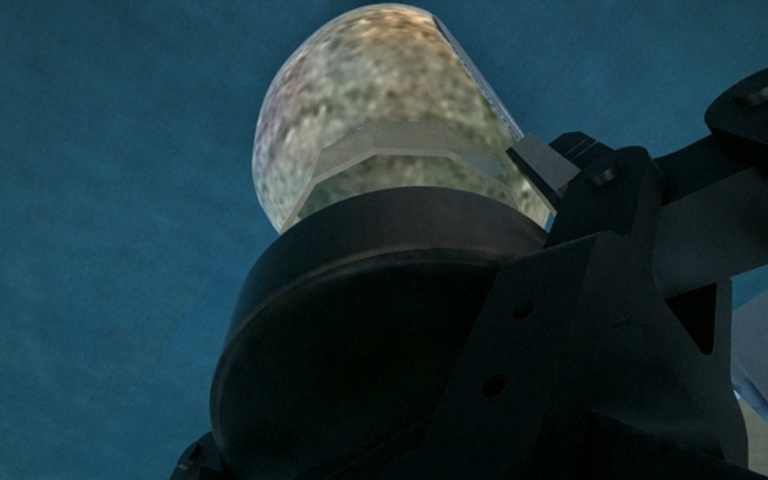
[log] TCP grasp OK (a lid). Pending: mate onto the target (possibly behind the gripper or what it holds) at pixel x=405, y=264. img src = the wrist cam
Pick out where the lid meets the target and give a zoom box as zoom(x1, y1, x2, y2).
zoom(170, 10, 640, 480)
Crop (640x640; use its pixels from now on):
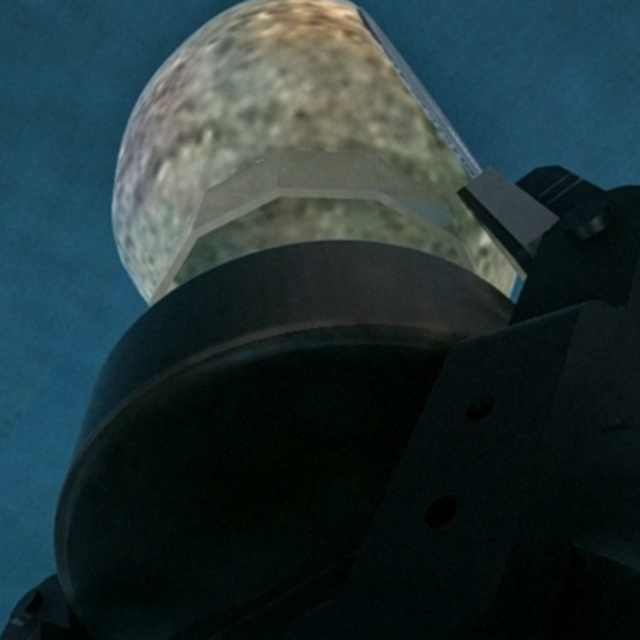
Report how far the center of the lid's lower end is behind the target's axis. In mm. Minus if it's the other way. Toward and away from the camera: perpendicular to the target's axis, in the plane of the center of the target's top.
0
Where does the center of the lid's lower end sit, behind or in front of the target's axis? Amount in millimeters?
0 mm
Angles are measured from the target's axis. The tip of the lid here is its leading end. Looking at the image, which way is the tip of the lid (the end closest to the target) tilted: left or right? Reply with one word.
left
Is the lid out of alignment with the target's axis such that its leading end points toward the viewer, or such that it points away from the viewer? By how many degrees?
Away, 0.9°
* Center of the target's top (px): [320, 346]
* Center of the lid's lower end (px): [324, 447]
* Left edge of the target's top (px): [151, 349]
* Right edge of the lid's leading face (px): [552, 431]
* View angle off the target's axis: 35.0°
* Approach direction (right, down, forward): [0.03, -0.53, 0.85]
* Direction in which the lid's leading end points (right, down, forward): [-0.06, -0.51, 0.85]
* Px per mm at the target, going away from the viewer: 4.8
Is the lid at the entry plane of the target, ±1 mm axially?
No
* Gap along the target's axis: 24 mm
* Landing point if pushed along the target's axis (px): [322, 347]
